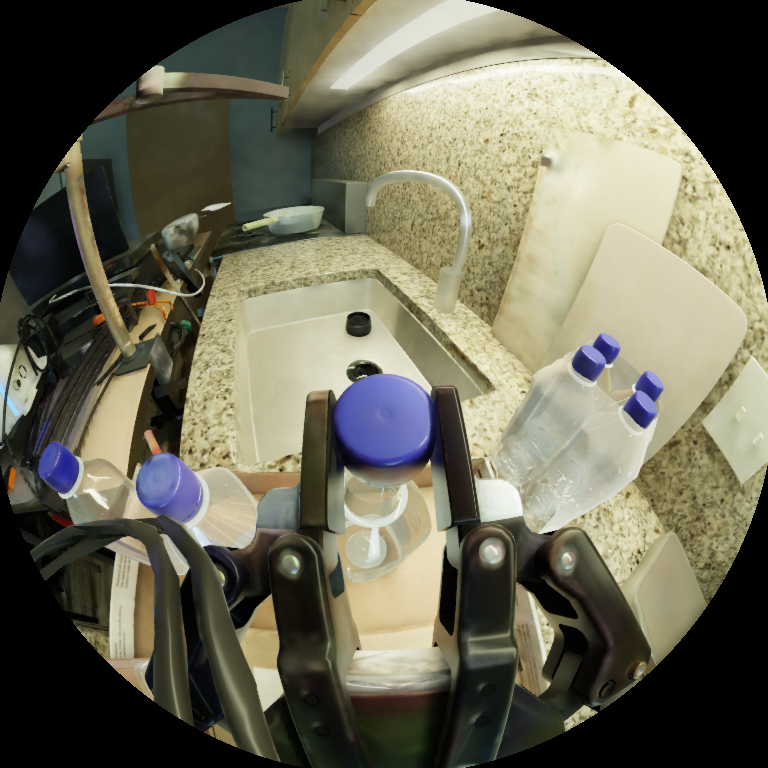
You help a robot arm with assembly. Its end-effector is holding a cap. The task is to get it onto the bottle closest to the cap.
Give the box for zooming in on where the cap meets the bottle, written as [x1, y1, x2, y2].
[300, 390, 460, 550]
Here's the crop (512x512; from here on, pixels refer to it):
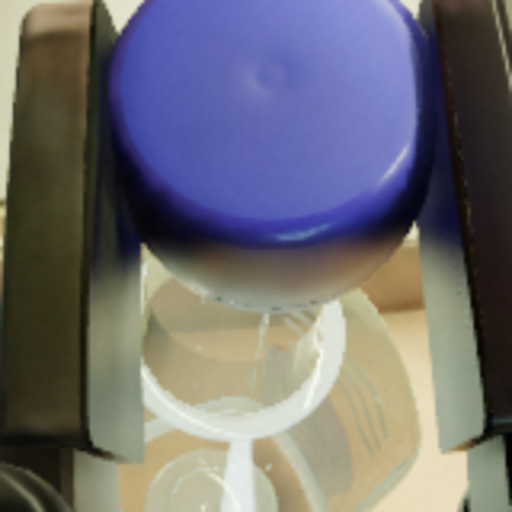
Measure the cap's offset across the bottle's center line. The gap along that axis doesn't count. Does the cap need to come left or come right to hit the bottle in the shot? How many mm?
Left, 2.8 mm
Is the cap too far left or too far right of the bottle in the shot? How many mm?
Right, 2.8 mm
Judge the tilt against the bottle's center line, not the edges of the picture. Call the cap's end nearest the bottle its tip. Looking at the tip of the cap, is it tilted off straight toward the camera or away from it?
Away
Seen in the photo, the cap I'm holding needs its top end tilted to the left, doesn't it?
No
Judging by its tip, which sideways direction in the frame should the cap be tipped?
Left
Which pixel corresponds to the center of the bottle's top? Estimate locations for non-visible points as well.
[236, 276]
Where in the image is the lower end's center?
[273, 176]
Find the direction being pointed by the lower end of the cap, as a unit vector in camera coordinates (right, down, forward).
[0.01, 0.57, 0.82]
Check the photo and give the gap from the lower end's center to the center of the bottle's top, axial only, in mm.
24.3
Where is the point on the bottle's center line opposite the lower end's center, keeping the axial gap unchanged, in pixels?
[246, 175]
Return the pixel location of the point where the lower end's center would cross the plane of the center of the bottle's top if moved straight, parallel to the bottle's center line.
[258, 278]
